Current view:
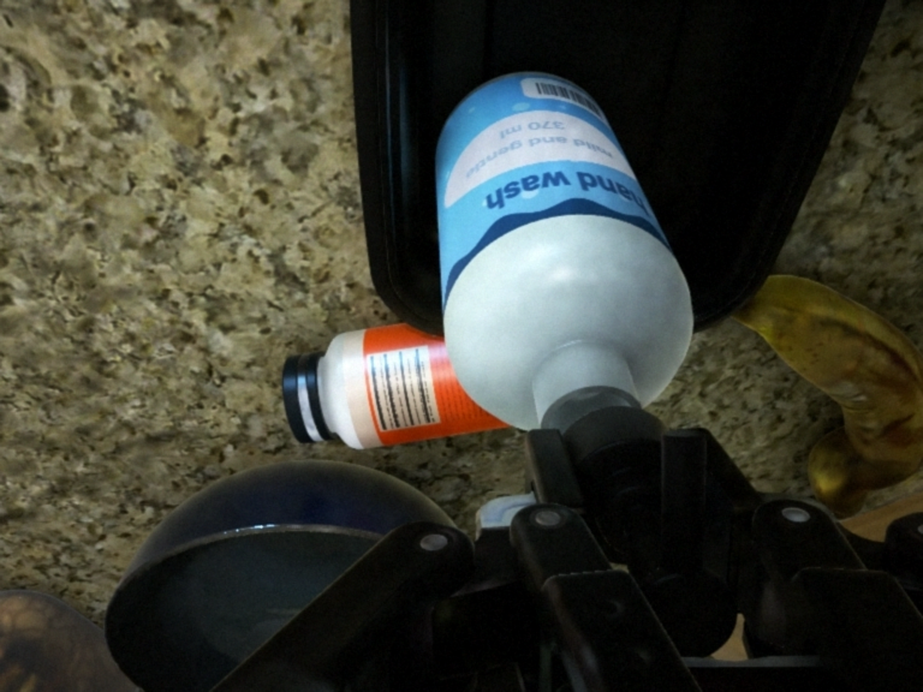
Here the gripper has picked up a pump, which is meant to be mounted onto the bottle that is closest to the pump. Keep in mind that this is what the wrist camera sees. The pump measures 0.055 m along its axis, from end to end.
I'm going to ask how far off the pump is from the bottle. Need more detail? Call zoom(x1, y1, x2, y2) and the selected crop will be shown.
zoom(420, 200, 850, 630)
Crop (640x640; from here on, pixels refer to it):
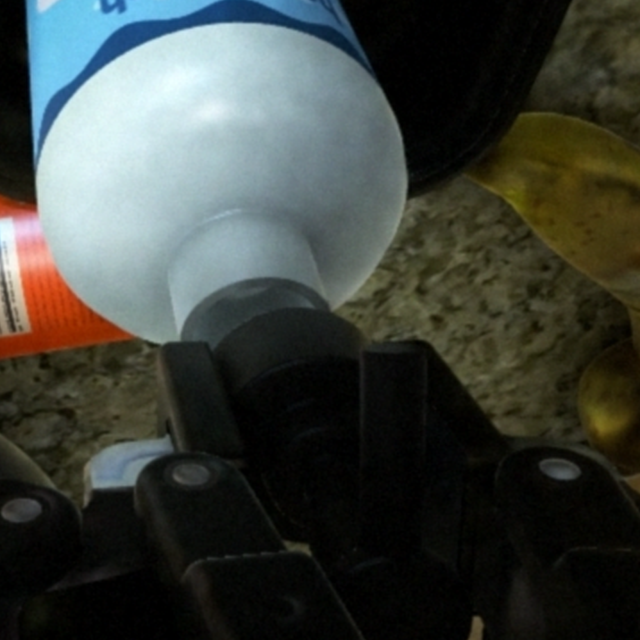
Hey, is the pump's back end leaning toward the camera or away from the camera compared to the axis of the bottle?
Toward
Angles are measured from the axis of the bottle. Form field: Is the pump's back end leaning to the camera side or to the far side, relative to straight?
The back end leans 22° to the camera side.
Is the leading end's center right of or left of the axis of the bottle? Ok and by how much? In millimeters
Right, 3 mm
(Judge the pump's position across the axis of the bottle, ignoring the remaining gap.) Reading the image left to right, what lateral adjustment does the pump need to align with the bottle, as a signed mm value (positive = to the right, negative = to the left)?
-3 mm
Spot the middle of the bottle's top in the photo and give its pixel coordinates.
(256, 335)
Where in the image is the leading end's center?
(291, 393)
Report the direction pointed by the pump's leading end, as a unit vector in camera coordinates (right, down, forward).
[0.00, -0.28, 0.96]
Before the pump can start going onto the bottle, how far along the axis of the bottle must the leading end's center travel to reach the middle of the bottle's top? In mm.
13 mm
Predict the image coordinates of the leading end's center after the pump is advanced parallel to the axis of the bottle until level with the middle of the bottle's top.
(274, 332)
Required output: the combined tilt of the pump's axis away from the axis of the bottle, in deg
22 deg
